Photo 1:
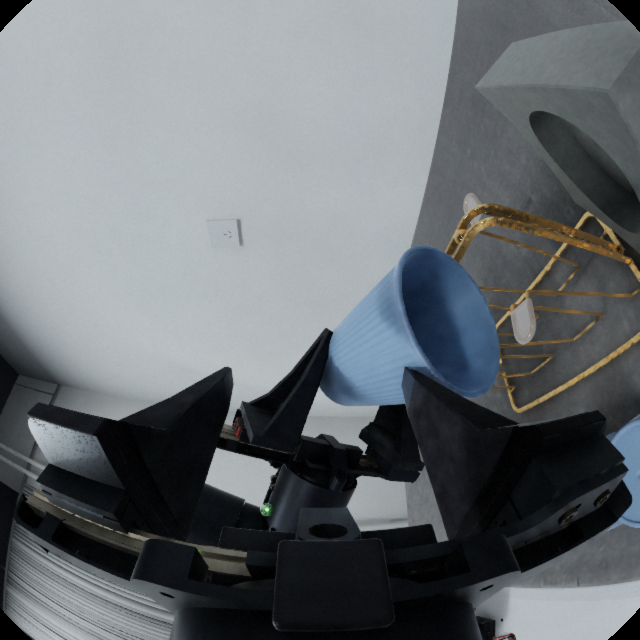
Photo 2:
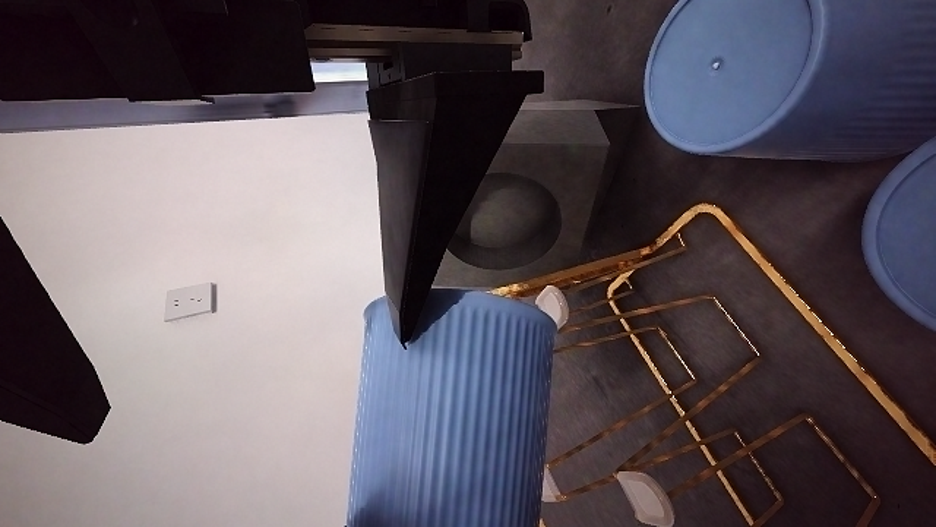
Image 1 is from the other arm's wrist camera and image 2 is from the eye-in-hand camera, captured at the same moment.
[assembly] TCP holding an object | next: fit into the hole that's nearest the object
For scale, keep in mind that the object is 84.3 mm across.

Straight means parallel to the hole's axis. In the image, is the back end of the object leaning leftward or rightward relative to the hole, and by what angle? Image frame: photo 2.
Leftward, 1.5°

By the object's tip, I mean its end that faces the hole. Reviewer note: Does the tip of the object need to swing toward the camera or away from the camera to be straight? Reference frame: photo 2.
The tip needs to swing 16.3° away from the camera.

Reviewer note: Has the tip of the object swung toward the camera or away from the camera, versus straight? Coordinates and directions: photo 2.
The tip has swung 16.3° toward the camera.

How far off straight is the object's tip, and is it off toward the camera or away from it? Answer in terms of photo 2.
16.3°, toward the camera

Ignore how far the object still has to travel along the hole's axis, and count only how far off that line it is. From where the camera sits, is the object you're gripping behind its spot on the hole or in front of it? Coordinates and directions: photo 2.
In front

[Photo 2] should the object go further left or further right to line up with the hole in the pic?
further right

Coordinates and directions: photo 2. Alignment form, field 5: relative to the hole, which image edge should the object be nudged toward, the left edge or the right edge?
Right edge
